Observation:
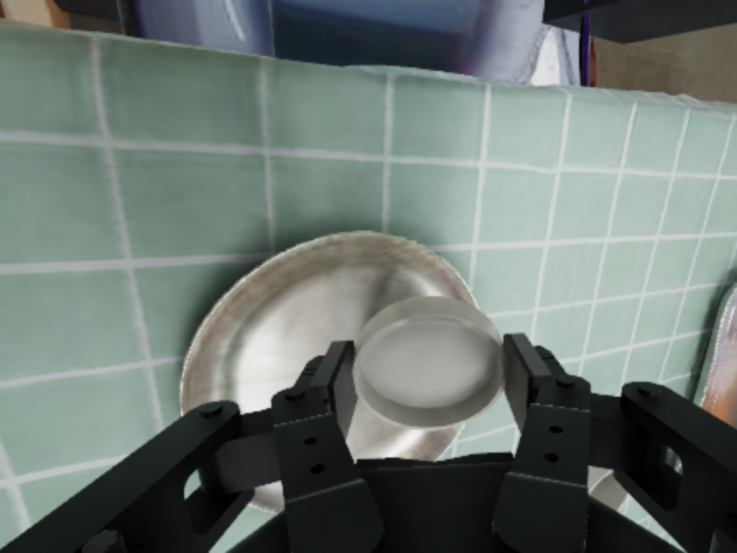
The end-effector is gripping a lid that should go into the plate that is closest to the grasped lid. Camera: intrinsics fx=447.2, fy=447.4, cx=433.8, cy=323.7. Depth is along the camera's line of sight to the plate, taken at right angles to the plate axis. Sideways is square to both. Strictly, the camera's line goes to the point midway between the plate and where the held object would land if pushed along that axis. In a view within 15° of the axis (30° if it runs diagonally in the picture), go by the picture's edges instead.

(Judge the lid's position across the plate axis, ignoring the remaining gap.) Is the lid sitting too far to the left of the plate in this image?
No
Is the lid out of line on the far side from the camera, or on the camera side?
On the camera side, 16.7 mm.
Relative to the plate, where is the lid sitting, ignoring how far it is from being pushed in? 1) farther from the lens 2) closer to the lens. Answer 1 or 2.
2
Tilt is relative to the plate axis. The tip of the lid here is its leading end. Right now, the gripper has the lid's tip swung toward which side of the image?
Right
